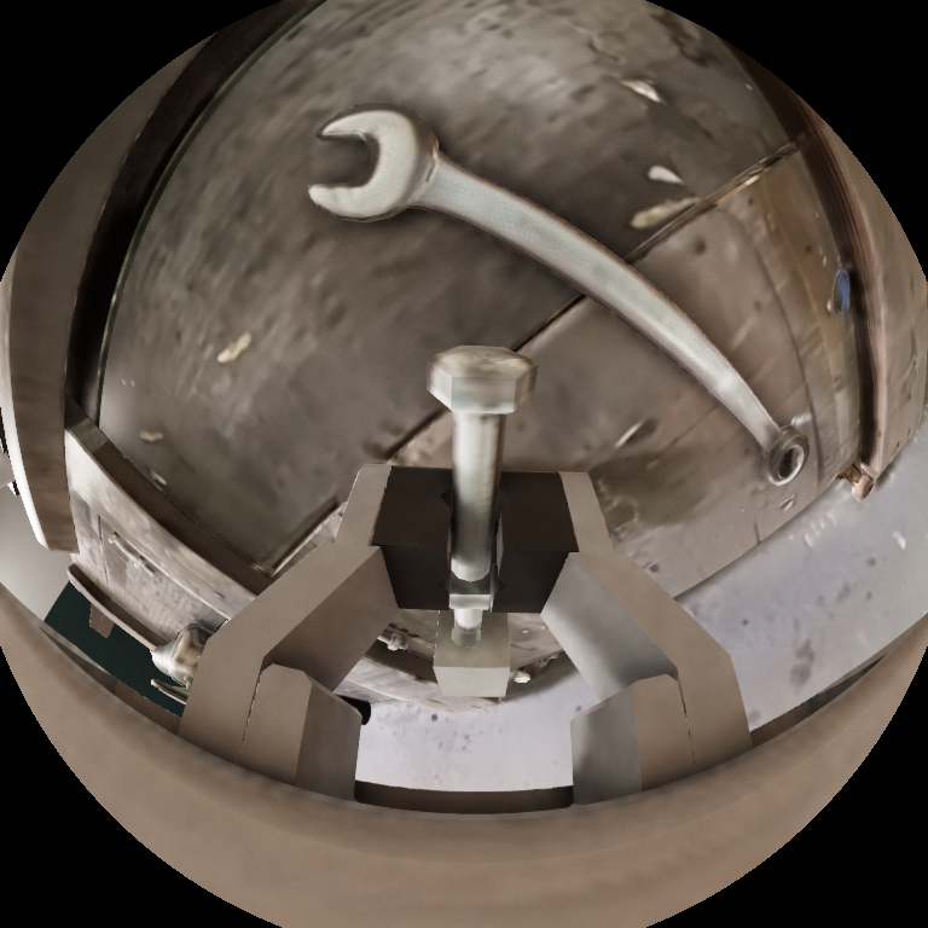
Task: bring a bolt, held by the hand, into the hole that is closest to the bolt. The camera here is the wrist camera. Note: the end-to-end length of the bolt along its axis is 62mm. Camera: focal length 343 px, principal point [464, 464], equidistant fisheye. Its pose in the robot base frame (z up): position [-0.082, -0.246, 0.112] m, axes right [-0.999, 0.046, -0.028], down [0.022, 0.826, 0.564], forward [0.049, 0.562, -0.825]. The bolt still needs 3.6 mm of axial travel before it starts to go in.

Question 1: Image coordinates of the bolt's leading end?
[467, 624]

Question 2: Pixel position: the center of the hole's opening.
[466, 634]

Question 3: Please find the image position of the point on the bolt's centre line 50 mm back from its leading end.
[476, 437]

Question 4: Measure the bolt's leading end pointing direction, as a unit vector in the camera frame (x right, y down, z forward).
[-0.02, 0.83, 0.56]

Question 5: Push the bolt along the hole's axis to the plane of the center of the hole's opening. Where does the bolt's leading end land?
[468, 631]

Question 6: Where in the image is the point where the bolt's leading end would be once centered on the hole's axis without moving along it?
[465, 627]

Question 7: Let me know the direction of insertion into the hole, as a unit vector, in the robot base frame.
[0.00, 1.00, 0.00]

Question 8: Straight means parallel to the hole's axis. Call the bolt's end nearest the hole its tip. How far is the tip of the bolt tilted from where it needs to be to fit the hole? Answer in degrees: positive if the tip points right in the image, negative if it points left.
-4°

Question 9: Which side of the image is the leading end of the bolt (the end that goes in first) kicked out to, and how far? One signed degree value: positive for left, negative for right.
4°

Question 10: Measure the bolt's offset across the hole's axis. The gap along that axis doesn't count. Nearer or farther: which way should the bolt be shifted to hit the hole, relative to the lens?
Nearer

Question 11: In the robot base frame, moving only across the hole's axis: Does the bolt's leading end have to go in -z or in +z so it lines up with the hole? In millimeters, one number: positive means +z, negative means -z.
1

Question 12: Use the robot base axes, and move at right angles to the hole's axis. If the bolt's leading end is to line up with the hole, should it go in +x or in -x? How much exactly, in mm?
0 mm

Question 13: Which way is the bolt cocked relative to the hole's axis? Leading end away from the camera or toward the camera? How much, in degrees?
0°

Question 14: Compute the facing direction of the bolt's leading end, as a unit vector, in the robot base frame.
[0.06, 1.00, 0.01]

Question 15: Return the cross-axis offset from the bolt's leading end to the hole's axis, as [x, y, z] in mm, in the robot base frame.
[0.5, 0.0, 0.9]

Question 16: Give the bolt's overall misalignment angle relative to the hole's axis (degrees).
4°
